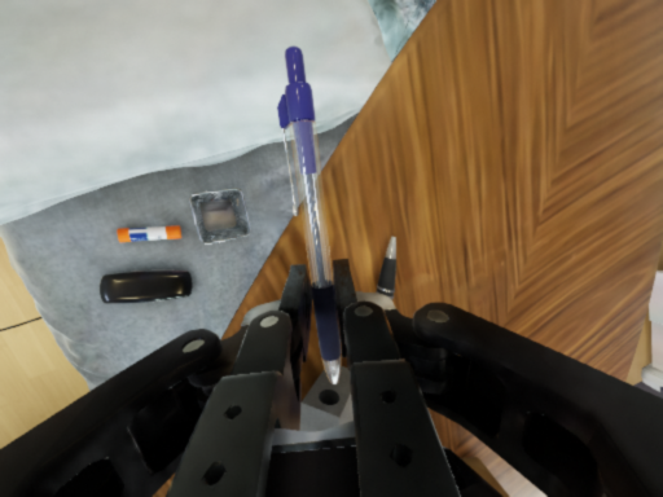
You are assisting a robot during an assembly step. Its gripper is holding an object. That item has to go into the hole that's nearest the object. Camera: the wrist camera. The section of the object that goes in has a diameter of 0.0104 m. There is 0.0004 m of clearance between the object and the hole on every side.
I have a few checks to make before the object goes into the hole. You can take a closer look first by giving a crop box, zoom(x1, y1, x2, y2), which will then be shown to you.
zoom(280, 310, 430, 460)
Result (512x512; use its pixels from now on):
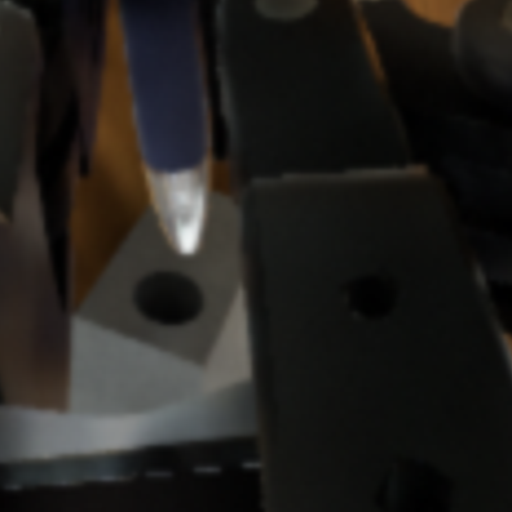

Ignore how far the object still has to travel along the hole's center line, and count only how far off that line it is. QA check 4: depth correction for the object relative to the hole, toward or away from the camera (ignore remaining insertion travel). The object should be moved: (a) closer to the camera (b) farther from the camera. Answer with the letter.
b

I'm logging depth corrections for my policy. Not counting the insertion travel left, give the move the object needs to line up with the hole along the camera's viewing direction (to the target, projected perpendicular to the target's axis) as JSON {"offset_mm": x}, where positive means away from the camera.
{"offset_mm": 2.5}

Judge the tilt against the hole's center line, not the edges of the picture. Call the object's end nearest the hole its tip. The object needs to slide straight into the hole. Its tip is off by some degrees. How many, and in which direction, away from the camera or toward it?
10 degrees, away from the camera.

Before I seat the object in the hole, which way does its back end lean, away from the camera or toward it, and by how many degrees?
Toward the camera, by 10 degrees.

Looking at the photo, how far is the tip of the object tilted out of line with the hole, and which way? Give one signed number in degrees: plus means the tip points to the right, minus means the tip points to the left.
10°

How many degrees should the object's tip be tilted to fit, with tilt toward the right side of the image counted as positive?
-10°
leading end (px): (186, 243)
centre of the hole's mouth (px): (168, 297)
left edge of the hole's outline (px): (132, 292)
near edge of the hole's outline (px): (165, 325)
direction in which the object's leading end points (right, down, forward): [0.10, 0.94, 0.33]
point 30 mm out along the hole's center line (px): (185, 117)
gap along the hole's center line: 11.3 mm
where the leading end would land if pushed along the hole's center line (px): (180, 311)
